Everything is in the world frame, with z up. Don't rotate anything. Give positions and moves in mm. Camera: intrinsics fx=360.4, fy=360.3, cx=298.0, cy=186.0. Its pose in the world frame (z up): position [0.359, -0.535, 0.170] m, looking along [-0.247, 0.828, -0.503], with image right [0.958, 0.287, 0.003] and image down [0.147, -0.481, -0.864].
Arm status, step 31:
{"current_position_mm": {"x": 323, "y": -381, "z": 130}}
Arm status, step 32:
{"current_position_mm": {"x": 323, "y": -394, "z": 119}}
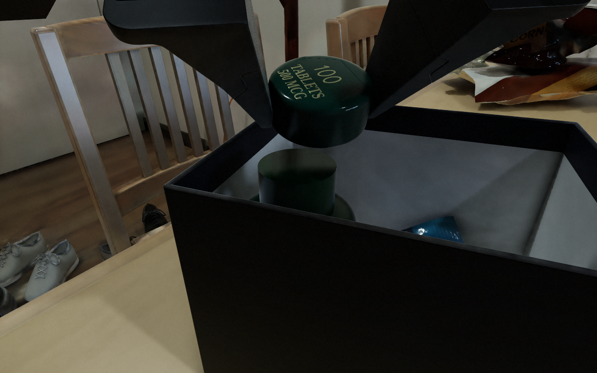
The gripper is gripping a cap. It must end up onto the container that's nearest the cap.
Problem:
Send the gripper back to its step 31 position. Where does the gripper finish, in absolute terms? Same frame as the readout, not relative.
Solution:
{"x": 323, "y": -381, "z": 130}

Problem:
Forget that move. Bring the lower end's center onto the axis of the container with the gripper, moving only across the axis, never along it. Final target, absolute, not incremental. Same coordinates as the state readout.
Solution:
{"x": 319, "y": -412, "z": 119}

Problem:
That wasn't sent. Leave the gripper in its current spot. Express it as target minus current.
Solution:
{"x": 0, "y": 0, "z": 0}
